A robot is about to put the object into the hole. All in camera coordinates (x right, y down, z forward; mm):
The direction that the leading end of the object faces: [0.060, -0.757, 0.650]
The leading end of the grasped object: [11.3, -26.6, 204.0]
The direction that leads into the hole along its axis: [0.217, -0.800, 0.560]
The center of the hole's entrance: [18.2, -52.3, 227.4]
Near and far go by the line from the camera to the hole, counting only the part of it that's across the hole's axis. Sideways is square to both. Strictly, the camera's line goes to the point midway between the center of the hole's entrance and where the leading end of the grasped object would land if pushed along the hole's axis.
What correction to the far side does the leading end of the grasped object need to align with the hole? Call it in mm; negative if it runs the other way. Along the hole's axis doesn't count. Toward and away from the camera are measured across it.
4

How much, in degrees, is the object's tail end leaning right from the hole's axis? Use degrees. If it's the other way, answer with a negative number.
8

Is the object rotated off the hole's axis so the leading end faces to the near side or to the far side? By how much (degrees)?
far side, 7 degrees
